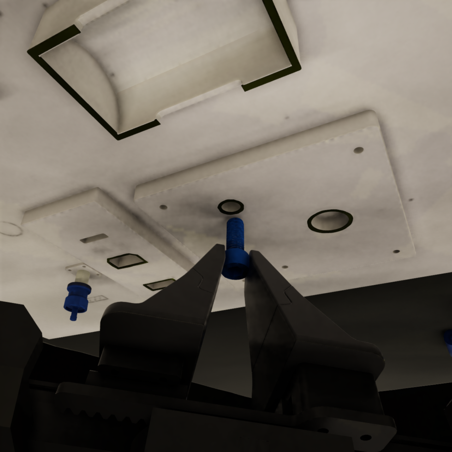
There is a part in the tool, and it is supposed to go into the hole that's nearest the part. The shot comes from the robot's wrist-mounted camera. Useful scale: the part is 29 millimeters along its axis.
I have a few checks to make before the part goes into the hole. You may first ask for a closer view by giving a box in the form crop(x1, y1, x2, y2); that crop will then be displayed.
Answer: crop(150, 160, 280, 290)
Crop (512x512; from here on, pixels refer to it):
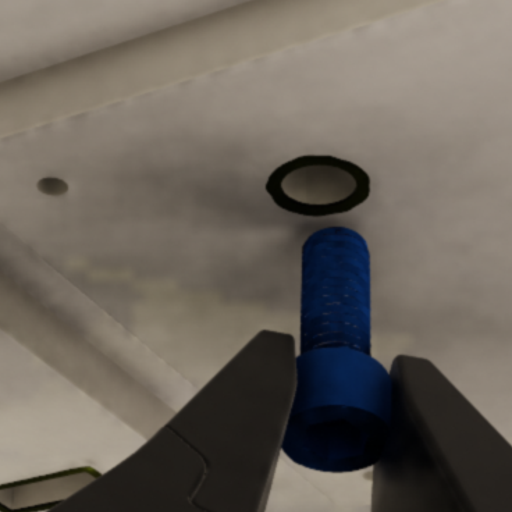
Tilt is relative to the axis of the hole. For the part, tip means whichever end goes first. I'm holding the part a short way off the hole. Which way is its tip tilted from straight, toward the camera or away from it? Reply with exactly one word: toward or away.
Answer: away
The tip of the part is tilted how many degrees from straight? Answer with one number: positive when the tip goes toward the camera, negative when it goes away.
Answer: -11°
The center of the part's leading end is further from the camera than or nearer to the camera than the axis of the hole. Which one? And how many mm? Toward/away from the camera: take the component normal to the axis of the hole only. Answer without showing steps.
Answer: 8.4 mm further
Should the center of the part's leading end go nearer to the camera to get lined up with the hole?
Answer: yes
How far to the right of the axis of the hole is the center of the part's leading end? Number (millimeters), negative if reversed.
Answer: +2.2
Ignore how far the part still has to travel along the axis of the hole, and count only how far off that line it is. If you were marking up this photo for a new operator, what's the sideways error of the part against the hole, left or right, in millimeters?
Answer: Right, 2.2 mm
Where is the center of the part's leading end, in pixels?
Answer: (335, 249)
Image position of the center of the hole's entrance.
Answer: (318, 186)
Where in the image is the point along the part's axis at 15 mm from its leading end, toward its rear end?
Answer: (335, 344)
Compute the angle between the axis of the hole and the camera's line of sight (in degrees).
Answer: 56
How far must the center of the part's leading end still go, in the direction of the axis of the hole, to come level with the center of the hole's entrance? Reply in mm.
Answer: 3.5 mm
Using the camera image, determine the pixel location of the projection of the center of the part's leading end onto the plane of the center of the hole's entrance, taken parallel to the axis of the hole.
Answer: (336, 225)
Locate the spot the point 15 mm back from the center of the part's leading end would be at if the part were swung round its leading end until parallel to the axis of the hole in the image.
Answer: (334, 358)
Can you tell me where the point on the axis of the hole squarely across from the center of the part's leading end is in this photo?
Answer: (318, 211)
